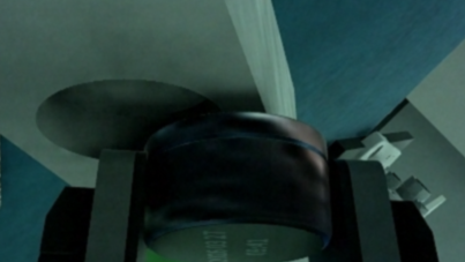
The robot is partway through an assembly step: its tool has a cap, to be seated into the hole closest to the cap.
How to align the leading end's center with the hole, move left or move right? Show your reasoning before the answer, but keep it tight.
Leading end at (234, 151), hole at (131, 126)
Gap along the axis ≈ 3.8 mm
Pushed straight in, it lands at (233, 130)
Its miss has a component of 101.5 px right
Scale that way ≈ 6.25 px/mm
Offset = 101.5 / 6.25 = 16.2 mm
So: left
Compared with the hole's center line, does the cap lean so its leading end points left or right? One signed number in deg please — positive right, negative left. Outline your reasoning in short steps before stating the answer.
Leading end at (234, 151)
10 mm back along its center line: (235, 212)
If it were straight, that would be at (236, 212)
The difference has a component of 0.8 px left
At about 6.53 px/mm, that's 0.8 / 6.53 = 0.1 mm
Its tail end leans asin(0.1 / 10) = 1° that way, so its leading end points right
So: 1
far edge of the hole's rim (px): (138, 162)
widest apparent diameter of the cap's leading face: 182 px
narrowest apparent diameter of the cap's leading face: 72 px
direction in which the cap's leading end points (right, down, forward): [0.01, -0.94, 0.34]
